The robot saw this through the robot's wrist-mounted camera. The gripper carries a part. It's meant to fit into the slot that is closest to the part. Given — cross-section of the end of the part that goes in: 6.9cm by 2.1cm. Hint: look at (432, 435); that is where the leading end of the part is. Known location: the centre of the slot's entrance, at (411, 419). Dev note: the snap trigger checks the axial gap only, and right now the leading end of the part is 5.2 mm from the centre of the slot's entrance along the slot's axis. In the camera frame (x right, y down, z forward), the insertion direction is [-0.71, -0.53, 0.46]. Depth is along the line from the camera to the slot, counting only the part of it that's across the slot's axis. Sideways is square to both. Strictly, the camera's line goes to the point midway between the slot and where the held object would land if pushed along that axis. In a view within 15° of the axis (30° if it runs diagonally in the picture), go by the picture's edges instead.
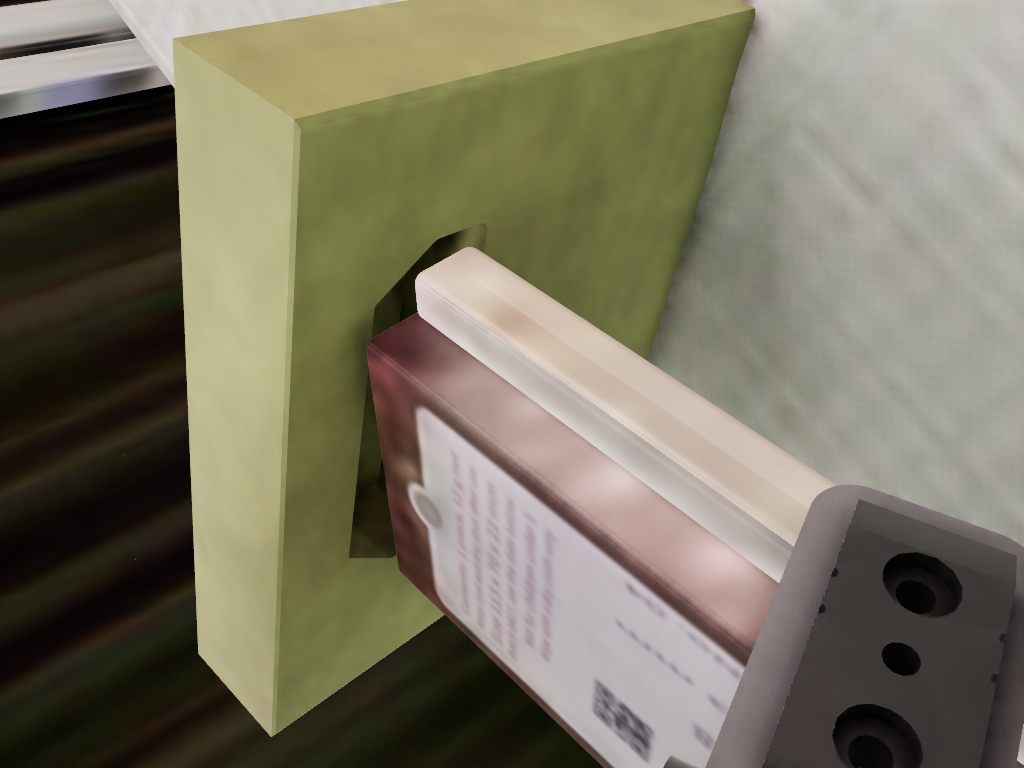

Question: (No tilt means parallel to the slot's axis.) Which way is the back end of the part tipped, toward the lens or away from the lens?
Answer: Toward the lens
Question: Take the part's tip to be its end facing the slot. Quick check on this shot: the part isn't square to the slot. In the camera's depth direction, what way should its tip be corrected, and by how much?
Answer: Toward the camera, 4°
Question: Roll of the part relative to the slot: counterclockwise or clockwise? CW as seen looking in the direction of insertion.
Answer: counterclockwise
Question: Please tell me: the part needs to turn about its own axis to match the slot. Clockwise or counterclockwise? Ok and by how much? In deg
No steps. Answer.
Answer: 11 deg clockwise
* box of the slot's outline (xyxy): [351, 223, 484, 558]
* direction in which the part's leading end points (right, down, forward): [-0.69, -0.50, 0.53]
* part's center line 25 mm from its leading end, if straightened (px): (543, 526)
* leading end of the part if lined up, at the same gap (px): (433, 436)
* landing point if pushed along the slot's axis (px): (410, 418)
